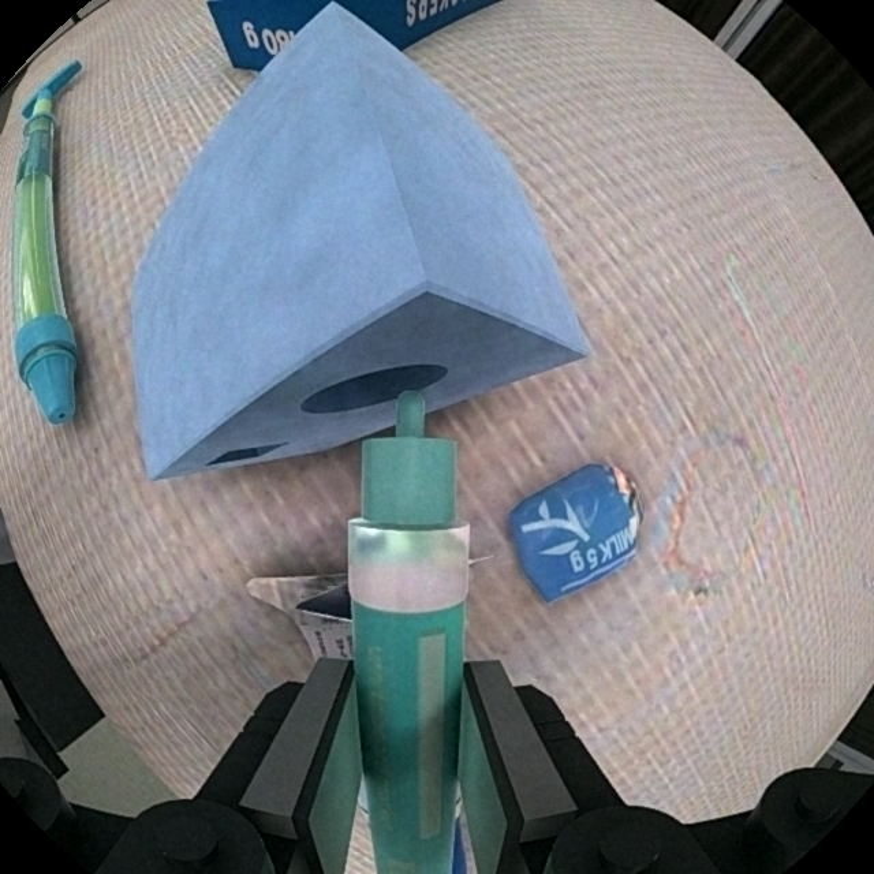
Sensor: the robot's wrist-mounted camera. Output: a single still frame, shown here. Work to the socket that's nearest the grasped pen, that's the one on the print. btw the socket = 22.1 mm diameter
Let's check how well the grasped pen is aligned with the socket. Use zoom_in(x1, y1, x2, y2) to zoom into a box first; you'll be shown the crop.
zoom_in(160, 250, 650, 740)
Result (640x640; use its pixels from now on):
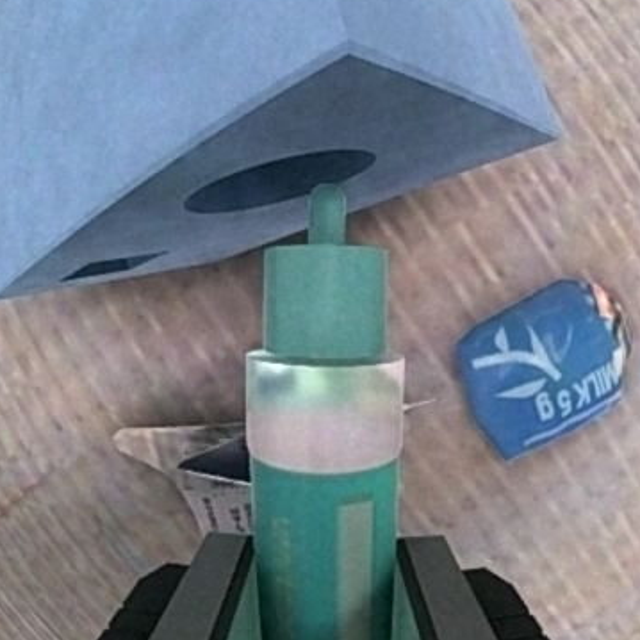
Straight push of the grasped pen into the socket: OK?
Not yet. Swing the grasped pen's back end 16.0° right, pivoting on its leading end. Move the grasped pen 5.2 mm left. Then push it straight in.
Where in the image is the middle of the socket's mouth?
(280, 184)
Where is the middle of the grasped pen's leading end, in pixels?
(327, 183)
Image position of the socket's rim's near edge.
(268, 161)
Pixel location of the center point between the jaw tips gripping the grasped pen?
(325, 623)
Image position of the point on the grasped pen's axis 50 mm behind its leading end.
(326, 593)
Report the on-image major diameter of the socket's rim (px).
197 px
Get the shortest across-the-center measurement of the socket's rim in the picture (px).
42 px
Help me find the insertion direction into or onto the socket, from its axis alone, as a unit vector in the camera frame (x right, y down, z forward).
[-0.26, -0.96, 0.05]
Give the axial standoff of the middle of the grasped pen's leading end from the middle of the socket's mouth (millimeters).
1.1 mm
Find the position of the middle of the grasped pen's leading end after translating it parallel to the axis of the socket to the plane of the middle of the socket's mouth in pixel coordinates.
(325, 173)
